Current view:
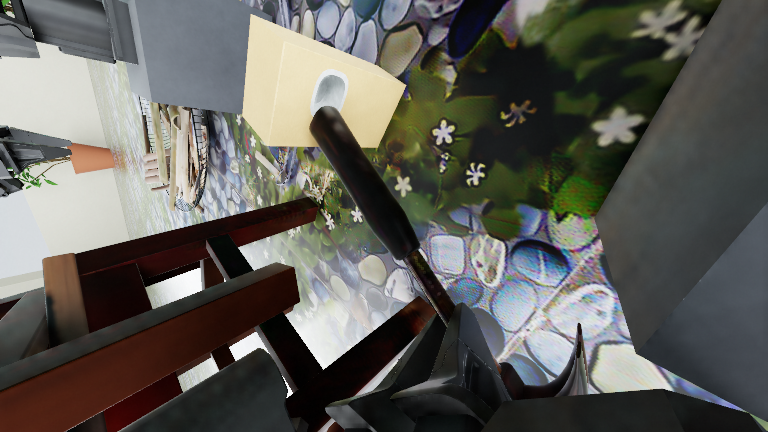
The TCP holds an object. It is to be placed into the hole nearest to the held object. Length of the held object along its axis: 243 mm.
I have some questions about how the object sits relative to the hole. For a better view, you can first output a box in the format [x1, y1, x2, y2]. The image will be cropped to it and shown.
[260, 30, 460, 230]
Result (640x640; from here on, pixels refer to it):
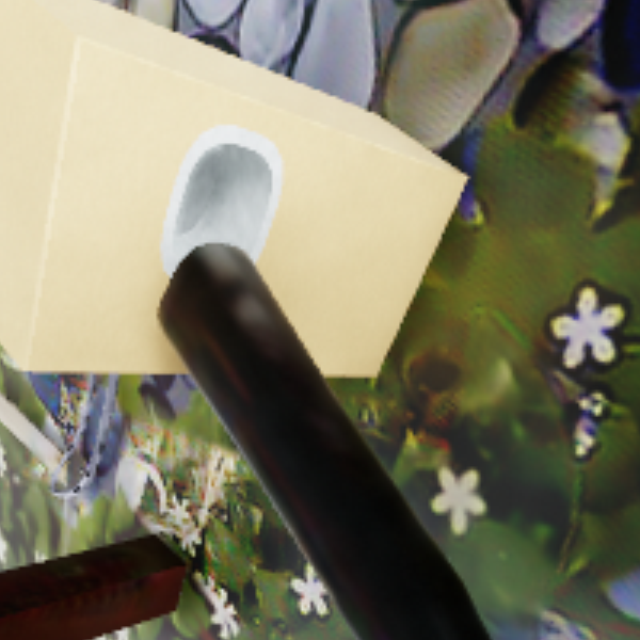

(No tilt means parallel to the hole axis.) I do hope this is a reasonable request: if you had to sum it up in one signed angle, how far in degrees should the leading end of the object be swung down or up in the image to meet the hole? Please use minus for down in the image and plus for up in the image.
-11.7°

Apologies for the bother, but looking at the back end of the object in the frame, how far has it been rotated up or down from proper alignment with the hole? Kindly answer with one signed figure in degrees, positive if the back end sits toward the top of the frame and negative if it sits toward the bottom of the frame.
-11.7°

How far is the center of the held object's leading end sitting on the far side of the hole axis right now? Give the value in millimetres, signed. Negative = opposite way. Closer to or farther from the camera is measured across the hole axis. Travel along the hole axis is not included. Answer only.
5.0

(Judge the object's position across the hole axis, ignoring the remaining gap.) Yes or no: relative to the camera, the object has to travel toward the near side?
Yes

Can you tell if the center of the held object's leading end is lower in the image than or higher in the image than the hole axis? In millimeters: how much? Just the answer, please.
16.8 mm lower

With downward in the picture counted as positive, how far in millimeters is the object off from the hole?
+16.8 mm

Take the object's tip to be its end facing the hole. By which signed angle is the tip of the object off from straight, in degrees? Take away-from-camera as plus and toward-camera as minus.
-3.4°

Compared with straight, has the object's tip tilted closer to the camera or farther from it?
Closer to the camera.
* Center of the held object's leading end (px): [201, 287]
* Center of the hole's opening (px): [223, 215]
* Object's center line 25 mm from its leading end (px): [246, 359]
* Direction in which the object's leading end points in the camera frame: [-0.52, -0.81, 0.27]
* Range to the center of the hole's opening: 20.9 cm
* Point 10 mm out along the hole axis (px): [246, 235]
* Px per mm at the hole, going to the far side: 3.5
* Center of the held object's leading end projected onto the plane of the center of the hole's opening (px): [194, 280]
